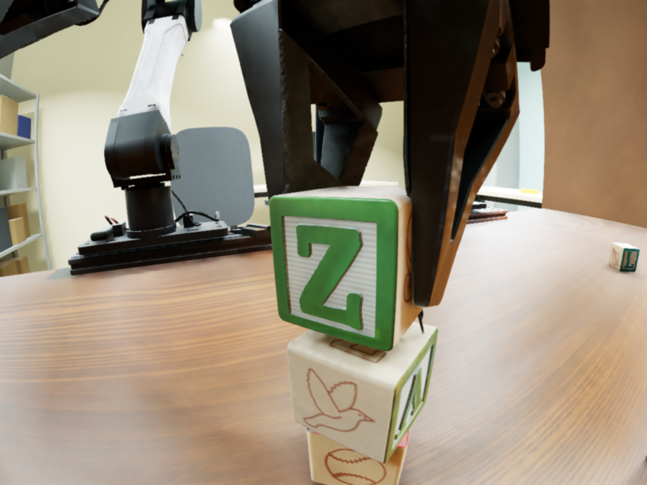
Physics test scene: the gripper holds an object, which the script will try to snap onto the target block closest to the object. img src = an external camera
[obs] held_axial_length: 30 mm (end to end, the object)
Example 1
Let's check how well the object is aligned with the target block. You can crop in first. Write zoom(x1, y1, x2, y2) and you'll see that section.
zoom(230, 135, 580, 485)
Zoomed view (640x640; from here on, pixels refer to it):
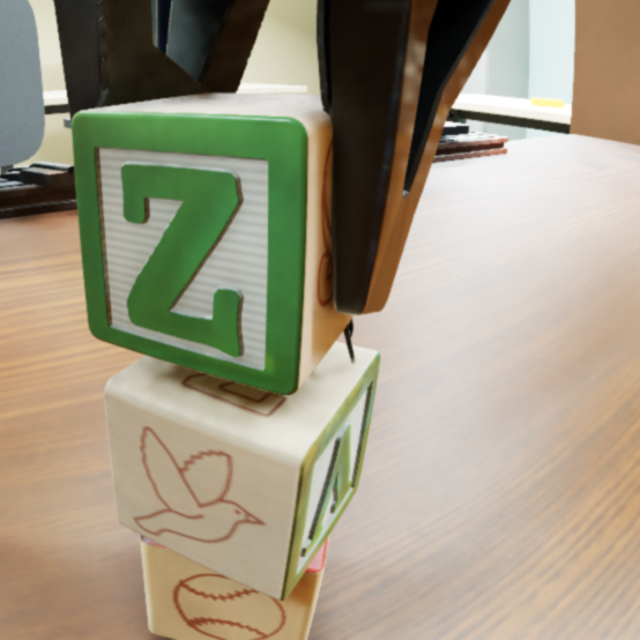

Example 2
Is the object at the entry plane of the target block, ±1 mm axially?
no

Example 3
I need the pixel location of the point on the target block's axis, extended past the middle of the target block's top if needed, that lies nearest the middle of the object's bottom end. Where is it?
[252, 326]

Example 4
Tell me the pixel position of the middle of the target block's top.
[250, 367]

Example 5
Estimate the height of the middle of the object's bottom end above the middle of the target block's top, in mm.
6.6 mm

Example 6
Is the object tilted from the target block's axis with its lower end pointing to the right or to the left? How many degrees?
right, 1°

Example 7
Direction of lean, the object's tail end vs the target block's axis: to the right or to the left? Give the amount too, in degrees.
left, 1°

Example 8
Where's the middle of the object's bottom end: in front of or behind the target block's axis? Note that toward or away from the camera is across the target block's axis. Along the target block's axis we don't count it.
behind

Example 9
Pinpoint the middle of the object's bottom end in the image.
[239, 320]

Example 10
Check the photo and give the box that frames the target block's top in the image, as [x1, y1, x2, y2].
[100, 307, 383, 457]

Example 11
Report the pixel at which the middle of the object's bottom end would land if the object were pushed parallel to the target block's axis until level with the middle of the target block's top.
[238, 360]

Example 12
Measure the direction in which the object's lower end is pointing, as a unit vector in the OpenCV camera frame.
[0.04, 0.97, 0.24]

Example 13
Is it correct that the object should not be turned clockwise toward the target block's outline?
No

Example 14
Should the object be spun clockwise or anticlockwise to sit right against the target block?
clockwise

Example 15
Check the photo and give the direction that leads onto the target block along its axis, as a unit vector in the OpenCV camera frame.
[0.02, 0.97, 0.23]

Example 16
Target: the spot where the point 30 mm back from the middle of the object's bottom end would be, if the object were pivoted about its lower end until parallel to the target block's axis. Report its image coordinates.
[240, 104]

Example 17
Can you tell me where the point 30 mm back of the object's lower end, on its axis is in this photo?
[237, 104]
